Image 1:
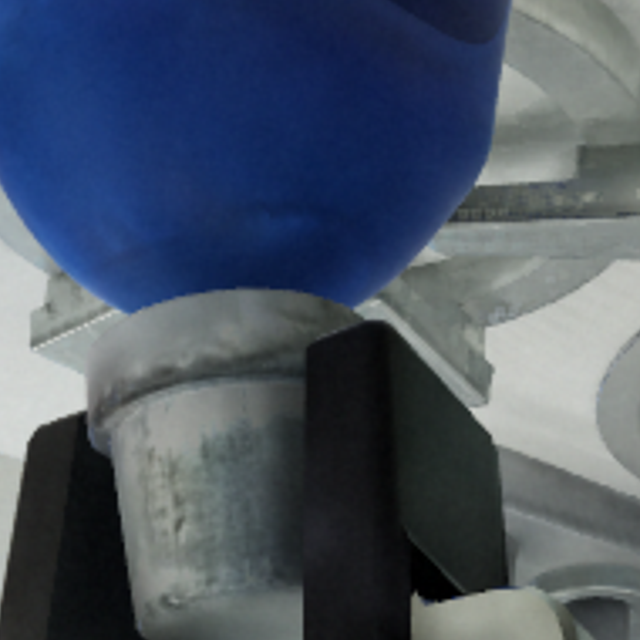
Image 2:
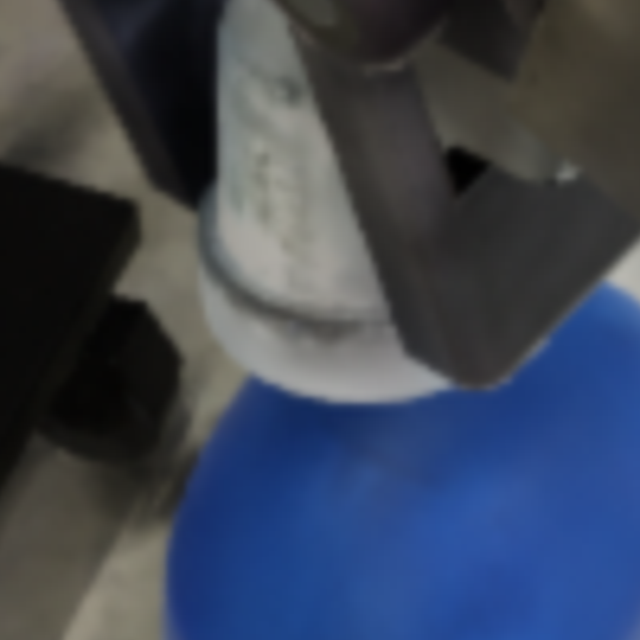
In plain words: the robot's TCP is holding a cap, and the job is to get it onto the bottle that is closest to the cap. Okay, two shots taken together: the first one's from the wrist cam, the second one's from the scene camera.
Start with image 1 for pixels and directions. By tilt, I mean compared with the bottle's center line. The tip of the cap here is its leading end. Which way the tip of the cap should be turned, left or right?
It should be turned to the right.

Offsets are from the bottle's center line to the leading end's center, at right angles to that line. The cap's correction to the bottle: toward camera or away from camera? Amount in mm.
Away from camera, 4 mm.

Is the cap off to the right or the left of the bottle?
It's off to the right.

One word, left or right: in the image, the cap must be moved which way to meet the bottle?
left

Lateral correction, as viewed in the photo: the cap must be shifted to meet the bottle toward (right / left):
Left
